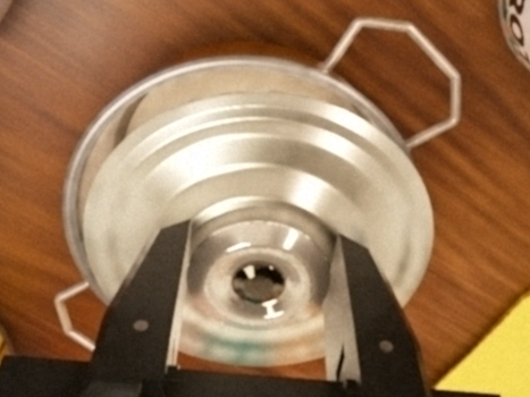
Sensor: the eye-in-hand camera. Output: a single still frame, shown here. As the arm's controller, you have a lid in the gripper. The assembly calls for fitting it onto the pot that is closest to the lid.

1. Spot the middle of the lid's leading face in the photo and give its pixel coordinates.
[259, 242]

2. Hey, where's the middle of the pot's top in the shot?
[243, 226]

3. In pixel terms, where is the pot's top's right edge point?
[422, 232]

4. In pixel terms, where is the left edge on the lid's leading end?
[85, 237]

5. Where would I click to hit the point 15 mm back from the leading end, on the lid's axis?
[258, 281]

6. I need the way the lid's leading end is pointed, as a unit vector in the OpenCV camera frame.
[-0.02, -0.53, 0.85]

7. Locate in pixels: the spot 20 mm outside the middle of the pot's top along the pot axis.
[241, 270]

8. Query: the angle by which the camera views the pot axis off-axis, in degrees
33 degrees

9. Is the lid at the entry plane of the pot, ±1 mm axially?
no

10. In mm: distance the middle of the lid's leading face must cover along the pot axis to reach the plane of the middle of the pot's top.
8.4 mm

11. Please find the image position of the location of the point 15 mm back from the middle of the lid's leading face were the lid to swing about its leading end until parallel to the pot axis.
[258, 277]

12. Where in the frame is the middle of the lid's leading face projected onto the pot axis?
[242, 243]

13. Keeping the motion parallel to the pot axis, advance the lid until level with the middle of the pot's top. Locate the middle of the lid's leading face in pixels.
[259, 225]

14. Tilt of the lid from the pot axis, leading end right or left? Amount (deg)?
0 degrees

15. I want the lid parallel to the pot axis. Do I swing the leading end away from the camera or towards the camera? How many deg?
away, 4 degrees
